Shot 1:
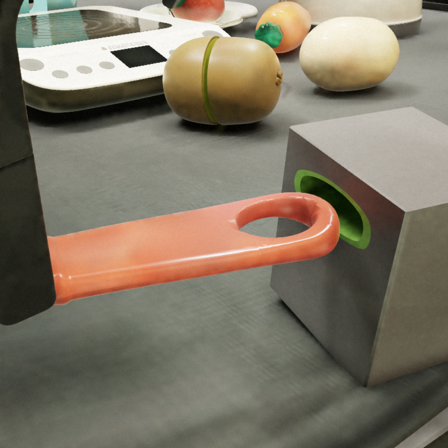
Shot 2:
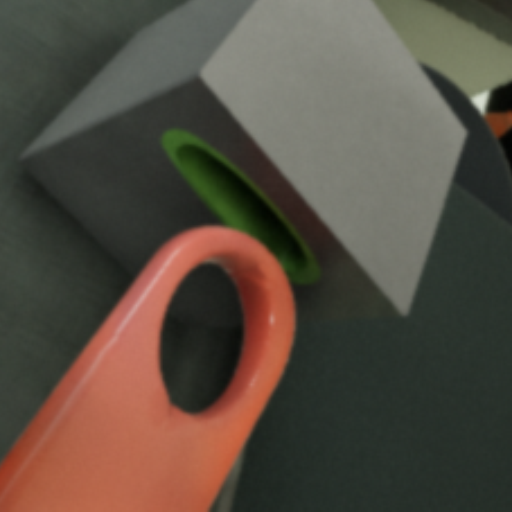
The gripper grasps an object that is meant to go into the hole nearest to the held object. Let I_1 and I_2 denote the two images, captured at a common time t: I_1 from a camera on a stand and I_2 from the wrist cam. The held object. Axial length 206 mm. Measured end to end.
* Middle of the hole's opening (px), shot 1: x=329, y=204
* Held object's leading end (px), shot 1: x=330, y=215
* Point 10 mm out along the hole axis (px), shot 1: x=294, y=212
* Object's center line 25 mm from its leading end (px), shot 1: x=234, y=235
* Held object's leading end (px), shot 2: x=258, y=252
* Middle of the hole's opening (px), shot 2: x=243, y=210
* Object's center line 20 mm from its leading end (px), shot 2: x=185, y=377
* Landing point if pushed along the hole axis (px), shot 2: x=267, y=234
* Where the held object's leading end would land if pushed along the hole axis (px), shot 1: x=342, y=213
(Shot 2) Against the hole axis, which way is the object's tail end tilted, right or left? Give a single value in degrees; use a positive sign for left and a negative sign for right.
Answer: 1
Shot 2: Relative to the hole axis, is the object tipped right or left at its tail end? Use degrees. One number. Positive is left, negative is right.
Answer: 1
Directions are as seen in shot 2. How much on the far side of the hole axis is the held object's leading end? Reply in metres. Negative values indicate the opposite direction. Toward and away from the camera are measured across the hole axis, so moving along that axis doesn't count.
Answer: 0.0022
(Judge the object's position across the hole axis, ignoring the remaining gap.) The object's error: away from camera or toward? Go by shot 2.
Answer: Away from the camera.
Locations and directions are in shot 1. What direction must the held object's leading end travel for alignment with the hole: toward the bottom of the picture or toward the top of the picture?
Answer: Up
